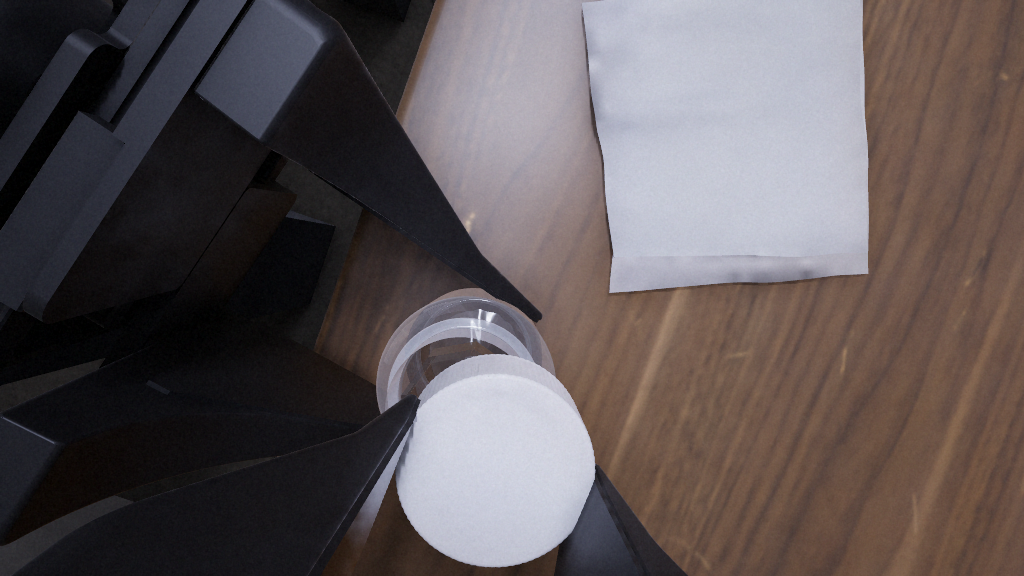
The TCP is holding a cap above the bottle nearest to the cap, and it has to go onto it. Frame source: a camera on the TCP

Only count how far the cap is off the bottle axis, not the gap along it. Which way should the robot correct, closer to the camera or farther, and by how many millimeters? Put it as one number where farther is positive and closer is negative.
-5.0 mm

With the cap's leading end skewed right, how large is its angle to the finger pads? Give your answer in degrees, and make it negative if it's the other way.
0

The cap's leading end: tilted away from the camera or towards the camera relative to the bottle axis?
towards

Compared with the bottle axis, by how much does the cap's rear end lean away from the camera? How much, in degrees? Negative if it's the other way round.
3

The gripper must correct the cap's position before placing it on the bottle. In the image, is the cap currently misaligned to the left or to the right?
To the right

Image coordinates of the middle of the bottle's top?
(461, 409)

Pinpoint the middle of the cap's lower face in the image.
(495, 440)

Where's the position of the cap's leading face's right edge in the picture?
(581, 447)

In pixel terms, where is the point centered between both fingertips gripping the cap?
(498, 459)

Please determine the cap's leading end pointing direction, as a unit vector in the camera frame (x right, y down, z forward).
[-0.03, -0.10, 0.99]

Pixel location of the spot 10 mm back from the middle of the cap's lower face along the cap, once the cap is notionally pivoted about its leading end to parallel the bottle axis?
(495, 455)

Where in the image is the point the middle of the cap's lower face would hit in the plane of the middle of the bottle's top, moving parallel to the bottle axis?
(495, 435)

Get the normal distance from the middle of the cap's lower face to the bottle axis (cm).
0.93
